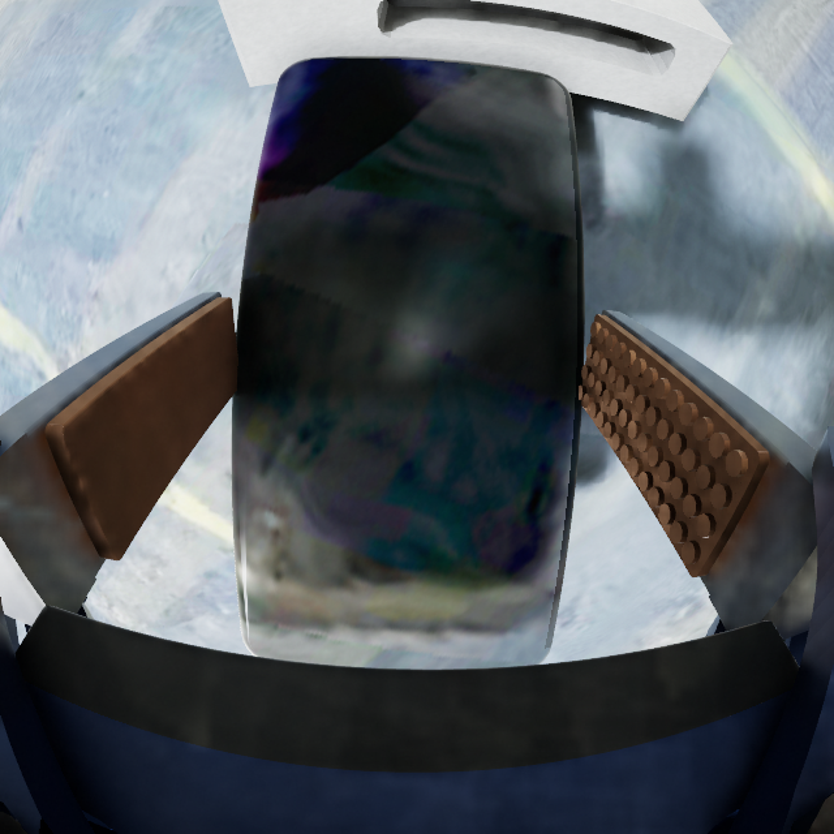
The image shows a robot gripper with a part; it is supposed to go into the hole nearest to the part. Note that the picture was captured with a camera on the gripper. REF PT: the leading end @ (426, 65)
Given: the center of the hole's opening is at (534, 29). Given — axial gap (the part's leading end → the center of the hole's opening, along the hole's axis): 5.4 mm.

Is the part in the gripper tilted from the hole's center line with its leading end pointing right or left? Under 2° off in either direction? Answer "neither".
Right
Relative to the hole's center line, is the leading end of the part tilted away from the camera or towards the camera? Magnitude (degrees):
12° towards
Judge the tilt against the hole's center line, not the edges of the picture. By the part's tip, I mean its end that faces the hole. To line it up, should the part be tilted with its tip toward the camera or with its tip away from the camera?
Tilt it 12° with its tip away from the camera.
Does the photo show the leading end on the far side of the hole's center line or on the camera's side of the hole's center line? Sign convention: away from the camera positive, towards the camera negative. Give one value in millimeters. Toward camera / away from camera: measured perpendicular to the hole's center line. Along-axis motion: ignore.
+7.3
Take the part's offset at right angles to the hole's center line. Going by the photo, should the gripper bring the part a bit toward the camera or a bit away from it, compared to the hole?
A bit toward the camera, 7.3 mm.
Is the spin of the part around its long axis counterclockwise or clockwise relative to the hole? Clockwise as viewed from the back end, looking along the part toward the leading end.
Clockwise
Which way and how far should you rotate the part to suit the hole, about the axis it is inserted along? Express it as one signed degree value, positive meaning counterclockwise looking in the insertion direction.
+2°
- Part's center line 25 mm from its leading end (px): (422, 134)
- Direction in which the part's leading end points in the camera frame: [0.05, -1.00, -0.05]
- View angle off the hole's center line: 30°
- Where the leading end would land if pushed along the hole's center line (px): (427, 55)
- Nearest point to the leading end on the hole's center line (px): (537, 38)
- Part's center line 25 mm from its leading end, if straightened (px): (424, 119)
